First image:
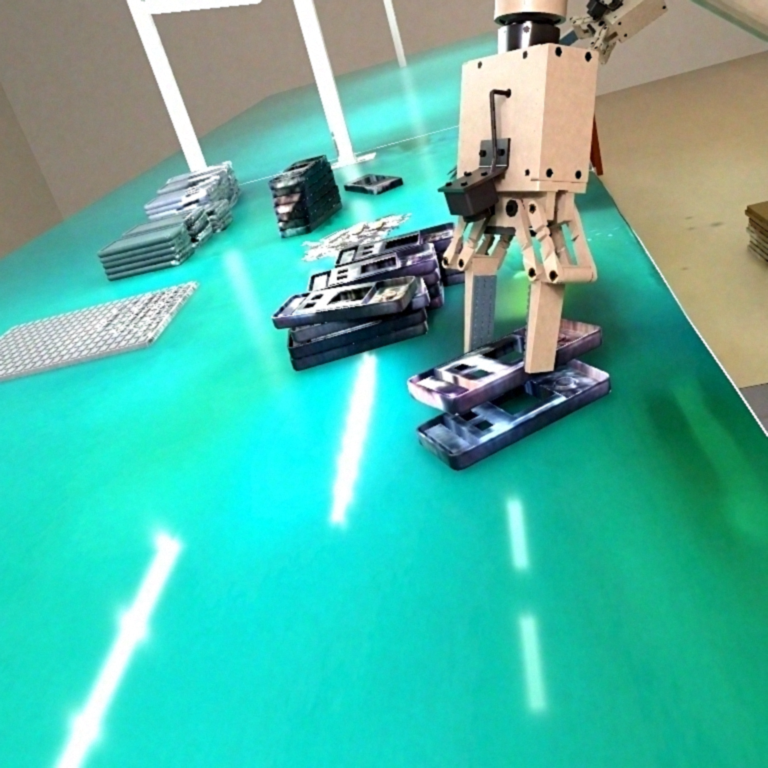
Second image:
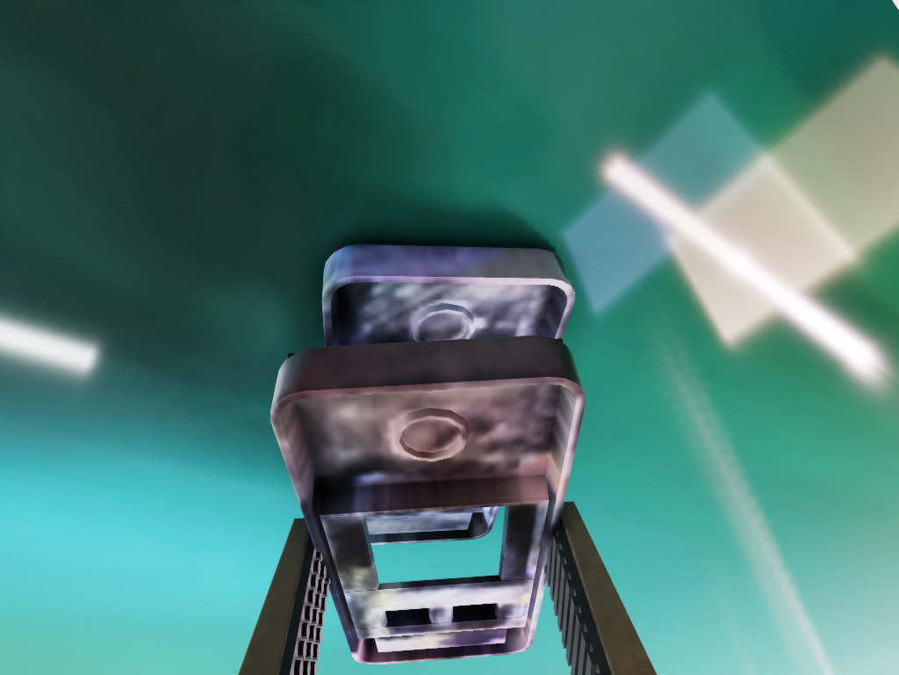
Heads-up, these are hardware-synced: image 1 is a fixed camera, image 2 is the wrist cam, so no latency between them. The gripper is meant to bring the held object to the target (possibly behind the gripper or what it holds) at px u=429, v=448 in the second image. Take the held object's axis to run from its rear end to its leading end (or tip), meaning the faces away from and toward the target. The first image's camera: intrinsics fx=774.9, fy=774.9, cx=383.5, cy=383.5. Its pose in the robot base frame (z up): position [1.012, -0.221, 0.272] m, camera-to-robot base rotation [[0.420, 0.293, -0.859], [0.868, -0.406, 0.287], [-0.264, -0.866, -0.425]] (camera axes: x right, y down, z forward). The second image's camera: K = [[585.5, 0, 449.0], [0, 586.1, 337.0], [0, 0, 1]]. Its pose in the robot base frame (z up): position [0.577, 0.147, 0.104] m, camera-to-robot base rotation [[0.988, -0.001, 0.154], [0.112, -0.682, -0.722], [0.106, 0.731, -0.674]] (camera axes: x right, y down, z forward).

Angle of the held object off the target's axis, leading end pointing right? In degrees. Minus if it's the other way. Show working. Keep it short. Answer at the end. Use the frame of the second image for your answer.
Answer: Leading end at [436, 520]
10 mm back along its center line: [438, 557]
If it were straight, that would be at [439, 558]
The difference has a component of 1.5 px left
At about 4.05 px/mm, that's 1.5 / 4.05 = 0.4 mm
Its rear end leans asin(0.4 / 10) = 2° that way, so its leading end points right
Final answer: +2
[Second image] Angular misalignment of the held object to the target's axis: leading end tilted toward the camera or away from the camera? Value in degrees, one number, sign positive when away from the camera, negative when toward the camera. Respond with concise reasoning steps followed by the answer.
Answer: If it were straight, the held object would be seen about 65° from end-on
It's seen about 60° from end-on
Its rear end leans 65 - 60 = 5° toward the camera, so its leading end points away from the camera
Final answer: +5
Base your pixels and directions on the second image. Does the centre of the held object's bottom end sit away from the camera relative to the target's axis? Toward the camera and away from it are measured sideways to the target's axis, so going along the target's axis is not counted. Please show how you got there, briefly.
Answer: The second image: leading end at [436, 520], target at [429, 448]
The first image: leading end at [507, 370], target at [511, 401]
Let g be the gap along the axis, d the offset away from the second image's camera, and s the offset to the right in the second image
s ≈ -0.2 mm
In the second image it looks 18.4 mm out along the axis: 0.85 g + 0.53 d = 18.4
In the first image it looks 21.3 mm out along the axis: 0.88 g - 0.28 d - 0.39 s = 21.3
Solving: g = 23.3 mm, d = -2.6 mm
Final answer: No
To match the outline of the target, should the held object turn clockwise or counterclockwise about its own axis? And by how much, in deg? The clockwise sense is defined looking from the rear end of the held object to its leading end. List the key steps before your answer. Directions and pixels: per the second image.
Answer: Across its leading end, its midline runs from [328, 527] to [541, 513]
Matched to the target, that would run from [327, 520] to [540, 520]
So it's rolled about 7° counterclockwise
Final answer: Clockwise, 7 deg
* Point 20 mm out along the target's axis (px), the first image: [506, 376]
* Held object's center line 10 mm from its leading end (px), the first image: [505, 356]
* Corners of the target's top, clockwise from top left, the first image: [411, 427], [562, 353], [614, 375], [451, 458]
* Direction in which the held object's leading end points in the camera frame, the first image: [0.22, 0.91, 0.36]
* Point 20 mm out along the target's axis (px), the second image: [435, 513]
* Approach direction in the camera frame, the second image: [-0.11, -0.73, 0.67]
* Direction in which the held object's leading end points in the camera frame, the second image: [-0.07, -0.68, 0.73]
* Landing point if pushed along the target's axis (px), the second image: [428, 443]
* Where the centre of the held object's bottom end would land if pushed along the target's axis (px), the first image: [514, 399]
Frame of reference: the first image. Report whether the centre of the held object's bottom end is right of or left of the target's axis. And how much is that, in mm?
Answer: Right, 2.1 mm
